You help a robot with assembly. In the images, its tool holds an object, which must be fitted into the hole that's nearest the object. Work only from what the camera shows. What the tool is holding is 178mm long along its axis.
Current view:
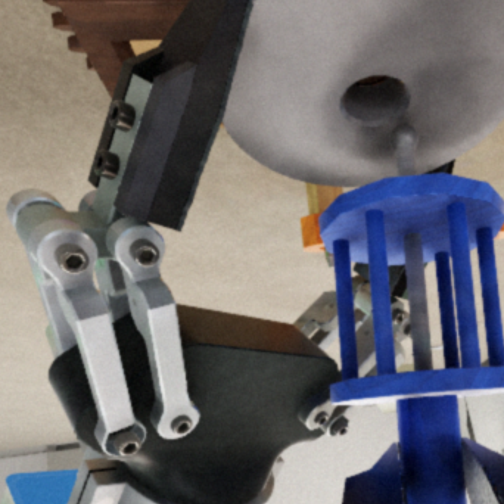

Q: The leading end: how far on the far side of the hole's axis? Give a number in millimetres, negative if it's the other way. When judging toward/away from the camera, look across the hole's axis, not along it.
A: 10.4

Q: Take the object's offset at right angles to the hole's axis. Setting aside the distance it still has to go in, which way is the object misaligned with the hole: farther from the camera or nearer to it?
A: Farther

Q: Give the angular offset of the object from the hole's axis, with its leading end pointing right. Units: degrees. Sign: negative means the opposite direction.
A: 4.2

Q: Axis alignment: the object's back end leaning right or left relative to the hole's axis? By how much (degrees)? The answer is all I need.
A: 4.2° left

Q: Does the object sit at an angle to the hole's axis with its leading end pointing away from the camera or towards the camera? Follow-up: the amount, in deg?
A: 3.6° towards

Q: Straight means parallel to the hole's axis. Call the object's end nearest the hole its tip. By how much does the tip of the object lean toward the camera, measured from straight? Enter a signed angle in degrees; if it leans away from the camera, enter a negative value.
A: 3.6°
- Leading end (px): (402, 125)
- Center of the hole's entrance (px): (375, 102)
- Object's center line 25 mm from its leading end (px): (410, 211)
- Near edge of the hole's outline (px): (370, 77)
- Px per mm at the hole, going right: 3.9
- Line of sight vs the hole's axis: 51.8°
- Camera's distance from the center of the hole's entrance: 14.4 cm
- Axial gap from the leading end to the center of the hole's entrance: 0.7 mm
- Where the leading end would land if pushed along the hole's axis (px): (402, 123)
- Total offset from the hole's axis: 12.1 mm
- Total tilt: 5.6°
